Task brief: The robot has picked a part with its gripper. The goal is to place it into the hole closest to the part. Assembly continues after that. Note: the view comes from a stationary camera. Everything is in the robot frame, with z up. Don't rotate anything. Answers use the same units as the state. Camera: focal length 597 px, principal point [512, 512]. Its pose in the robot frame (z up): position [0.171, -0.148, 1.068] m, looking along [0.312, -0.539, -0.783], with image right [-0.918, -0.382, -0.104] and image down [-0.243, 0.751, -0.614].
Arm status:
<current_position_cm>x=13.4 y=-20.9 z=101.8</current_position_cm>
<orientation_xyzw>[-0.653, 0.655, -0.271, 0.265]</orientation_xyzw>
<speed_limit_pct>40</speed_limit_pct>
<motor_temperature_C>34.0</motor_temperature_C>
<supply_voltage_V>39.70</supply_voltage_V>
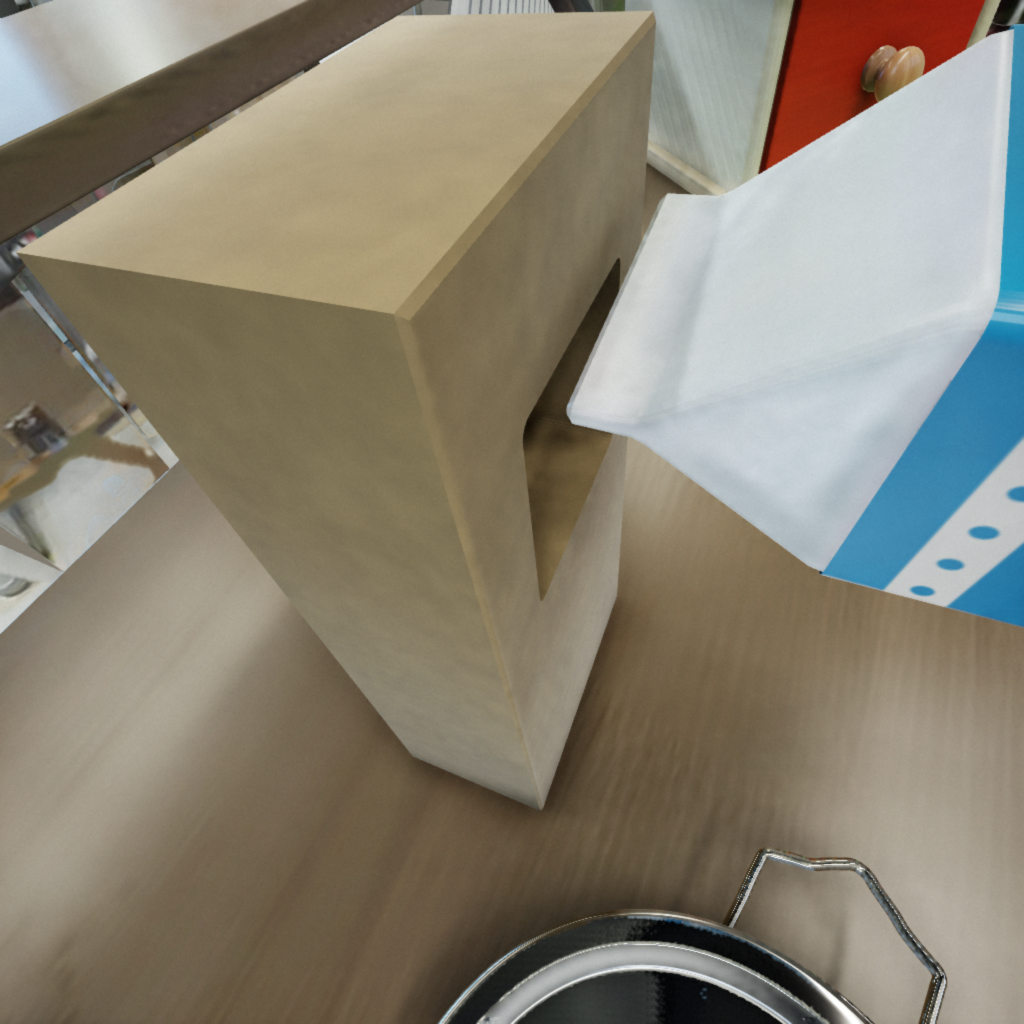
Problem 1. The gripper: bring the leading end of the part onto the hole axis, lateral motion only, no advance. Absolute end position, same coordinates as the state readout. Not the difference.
x=13.4 y=-20.9 z=99.3
